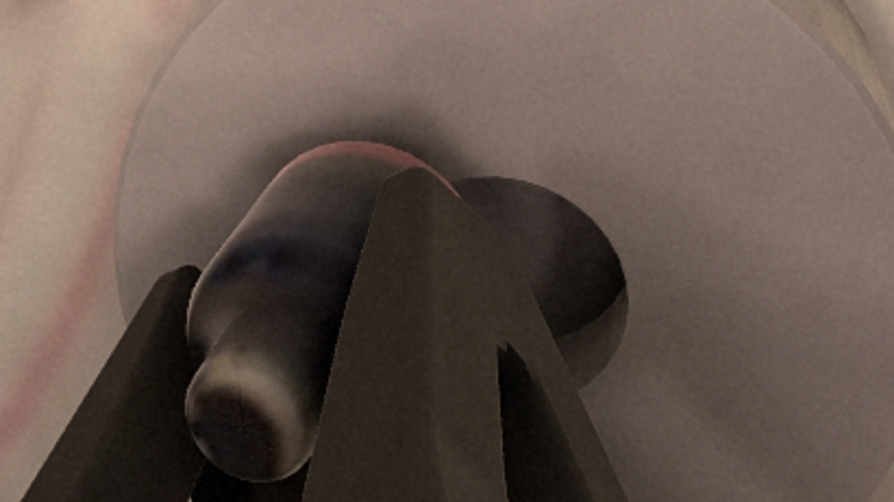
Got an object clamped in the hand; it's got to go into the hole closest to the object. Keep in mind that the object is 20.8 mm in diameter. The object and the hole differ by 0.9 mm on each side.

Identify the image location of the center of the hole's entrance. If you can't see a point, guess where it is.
(498, 294)
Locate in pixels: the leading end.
(368, 251)
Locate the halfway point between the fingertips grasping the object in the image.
(330, 252)
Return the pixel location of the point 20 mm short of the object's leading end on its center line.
(295, 354)
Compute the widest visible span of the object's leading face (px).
239
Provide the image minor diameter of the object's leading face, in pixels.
210
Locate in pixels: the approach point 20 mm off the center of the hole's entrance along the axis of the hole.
(466, 415)
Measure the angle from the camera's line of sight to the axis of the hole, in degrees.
29
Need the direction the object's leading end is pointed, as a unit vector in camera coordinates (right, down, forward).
[0.30, -0.21, 0.93]
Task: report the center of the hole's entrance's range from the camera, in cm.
14.5 cm
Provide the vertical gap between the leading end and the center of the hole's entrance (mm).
3.9
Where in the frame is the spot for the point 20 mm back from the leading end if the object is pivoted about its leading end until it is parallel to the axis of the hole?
(314, 368)
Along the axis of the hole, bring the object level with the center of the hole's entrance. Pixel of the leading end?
(377, 232)
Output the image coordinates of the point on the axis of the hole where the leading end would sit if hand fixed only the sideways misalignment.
(493, 315)
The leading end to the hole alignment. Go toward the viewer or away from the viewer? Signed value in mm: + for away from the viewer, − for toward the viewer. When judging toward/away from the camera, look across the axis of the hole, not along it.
1.4
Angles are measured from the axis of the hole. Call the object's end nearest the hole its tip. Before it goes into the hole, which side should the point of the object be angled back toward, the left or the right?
It should be angled back toward the left.
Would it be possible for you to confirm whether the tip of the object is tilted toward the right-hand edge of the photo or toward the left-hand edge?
It is tilted toward the right-hand edge.
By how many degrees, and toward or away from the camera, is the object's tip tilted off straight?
2 degrees, away from the camera.
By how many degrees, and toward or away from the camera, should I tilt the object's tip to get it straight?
2 degrees, toward the camera.
